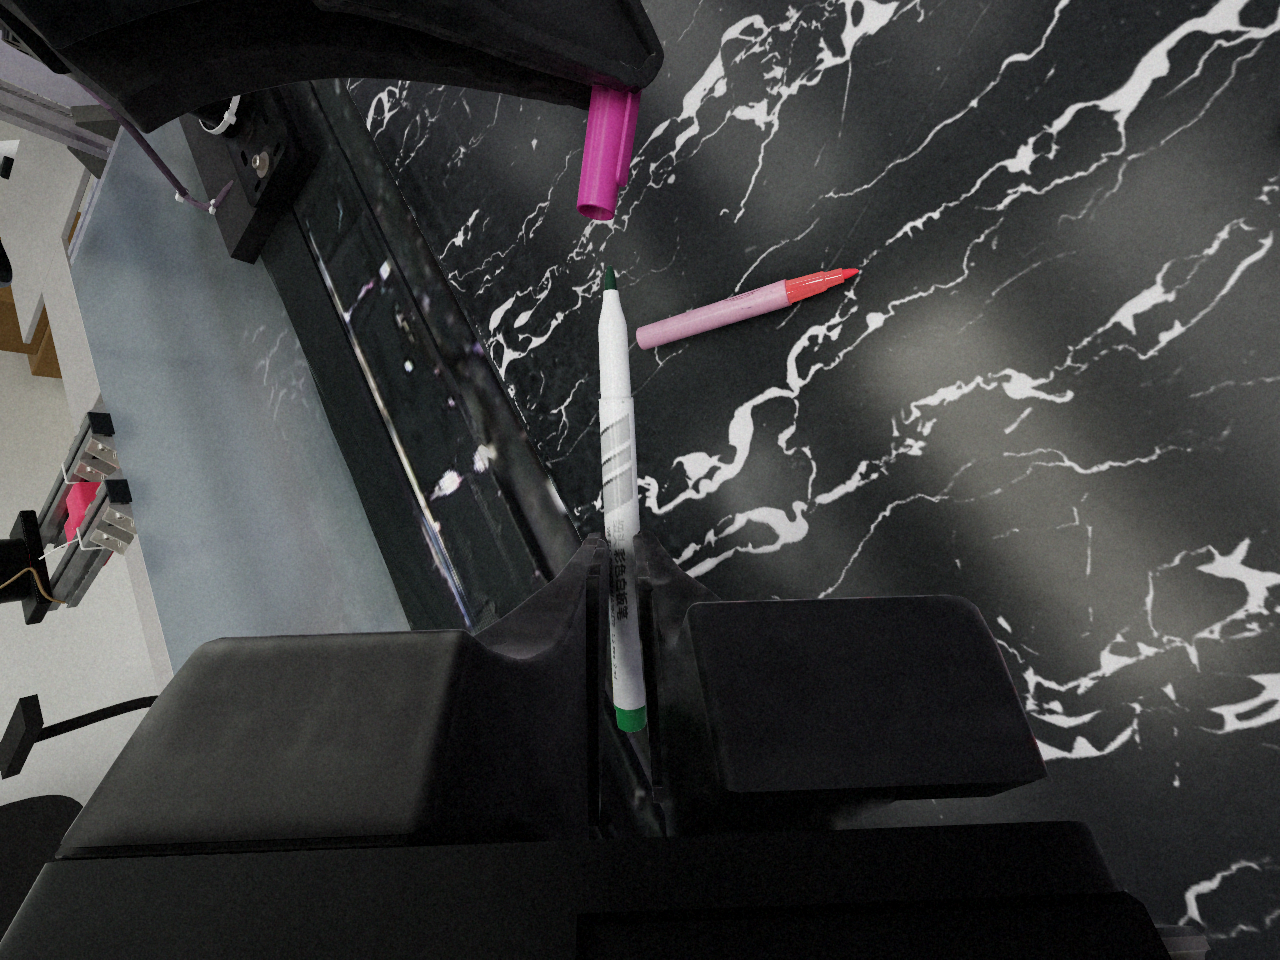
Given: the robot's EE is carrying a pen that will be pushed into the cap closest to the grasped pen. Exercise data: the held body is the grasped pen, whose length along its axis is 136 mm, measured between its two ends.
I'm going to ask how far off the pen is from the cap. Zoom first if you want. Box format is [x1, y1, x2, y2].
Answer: [510, 150, 770, 410]
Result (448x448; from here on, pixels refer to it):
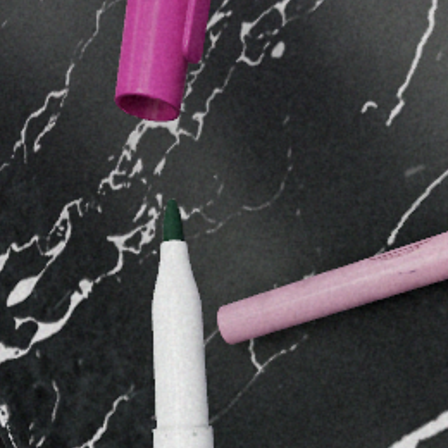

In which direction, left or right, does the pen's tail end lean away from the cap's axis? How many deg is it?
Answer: right, 11.8 degrees

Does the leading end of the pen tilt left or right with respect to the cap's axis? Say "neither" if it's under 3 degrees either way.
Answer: left

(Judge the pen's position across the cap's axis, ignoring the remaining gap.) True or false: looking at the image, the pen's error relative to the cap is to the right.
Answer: True

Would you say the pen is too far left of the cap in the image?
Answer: No

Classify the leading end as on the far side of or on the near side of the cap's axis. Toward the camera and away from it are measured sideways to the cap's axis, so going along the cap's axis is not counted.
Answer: near side
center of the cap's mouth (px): (147, 108)
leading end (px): (171, 199)
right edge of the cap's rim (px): (175, 114)
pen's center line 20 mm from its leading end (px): (177, 327)
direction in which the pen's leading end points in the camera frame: [-0.04, -0.99, -0.13]
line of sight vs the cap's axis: 70.1 degrees
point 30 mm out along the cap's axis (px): (120, 294)
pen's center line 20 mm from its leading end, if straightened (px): (152, 325)
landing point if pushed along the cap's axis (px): (186, 101)
